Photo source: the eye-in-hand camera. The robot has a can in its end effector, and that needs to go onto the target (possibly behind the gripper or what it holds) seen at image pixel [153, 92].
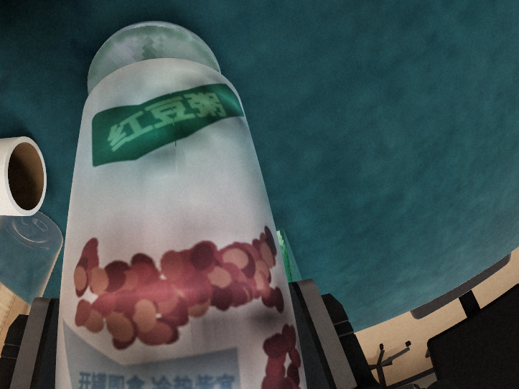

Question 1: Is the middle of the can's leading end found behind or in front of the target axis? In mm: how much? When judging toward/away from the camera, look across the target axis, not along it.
1.9 mm in front
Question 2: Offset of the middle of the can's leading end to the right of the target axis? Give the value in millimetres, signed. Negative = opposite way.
6.8
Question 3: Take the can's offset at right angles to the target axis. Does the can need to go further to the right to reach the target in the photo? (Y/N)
N
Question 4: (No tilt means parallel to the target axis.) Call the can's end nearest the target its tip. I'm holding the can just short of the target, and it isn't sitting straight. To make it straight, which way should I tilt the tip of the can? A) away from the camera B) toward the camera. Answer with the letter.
A
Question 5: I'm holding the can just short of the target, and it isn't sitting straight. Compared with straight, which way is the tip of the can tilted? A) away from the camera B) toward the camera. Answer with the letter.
B
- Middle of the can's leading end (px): (163, 124)
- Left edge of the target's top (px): (86, 79)
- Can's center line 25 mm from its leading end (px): (166, 175)
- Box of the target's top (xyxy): [86, 25, 223, 149]
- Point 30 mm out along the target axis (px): (145, 125)
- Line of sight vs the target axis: 27°
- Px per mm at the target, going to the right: 2.1
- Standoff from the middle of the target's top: 29.5 mm
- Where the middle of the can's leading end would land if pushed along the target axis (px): (168, 92)
